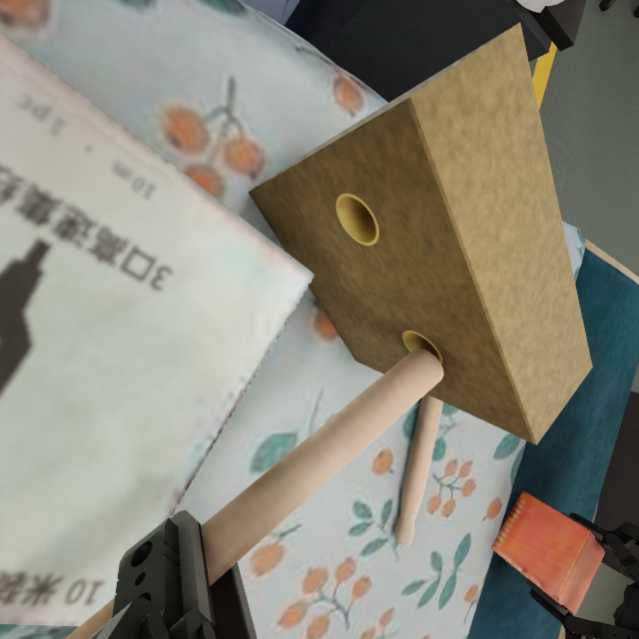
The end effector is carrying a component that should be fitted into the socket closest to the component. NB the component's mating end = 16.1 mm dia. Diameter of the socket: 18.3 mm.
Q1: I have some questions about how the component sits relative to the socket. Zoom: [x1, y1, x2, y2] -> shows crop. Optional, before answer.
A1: [340, 290, 530, 480]
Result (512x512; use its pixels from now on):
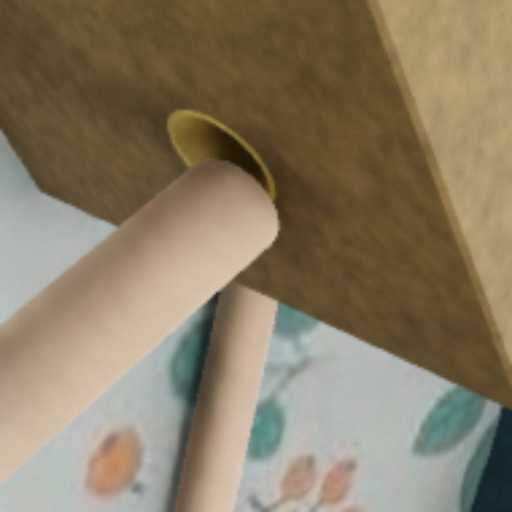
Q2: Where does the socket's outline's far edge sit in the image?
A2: [203, 176]
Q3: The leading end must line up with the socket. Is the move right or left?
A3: Left
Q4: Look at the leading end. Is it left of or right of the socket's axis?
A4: Right
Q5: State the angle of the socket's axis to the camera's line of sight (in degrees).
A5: 64
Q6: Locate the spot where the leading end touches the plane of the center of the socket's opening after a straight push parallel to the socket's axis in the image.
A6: [258, 179]
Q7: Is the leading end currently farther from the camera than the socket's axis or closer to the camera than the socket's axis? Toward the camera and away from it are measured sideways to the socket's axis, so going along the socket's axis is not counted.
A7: Closer
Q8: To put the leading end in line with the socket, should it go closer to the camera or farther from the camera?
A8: Farther
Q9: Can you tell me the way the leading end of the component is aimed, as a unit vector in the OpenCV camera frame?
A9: [0.78, -0.56, 0.27]
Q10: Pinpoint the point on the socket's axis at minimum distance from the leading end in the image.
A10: [211, 167]
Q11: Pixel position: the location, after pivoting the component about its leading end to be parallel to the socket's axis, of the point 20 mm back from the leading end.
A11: [166, 277]
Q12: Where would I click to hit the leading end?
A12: [250, 188]
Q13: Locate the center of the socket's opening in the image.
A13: [219, 159]
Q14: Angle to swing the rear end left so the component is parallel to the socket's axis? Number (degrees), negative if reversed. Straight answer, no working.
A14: -6
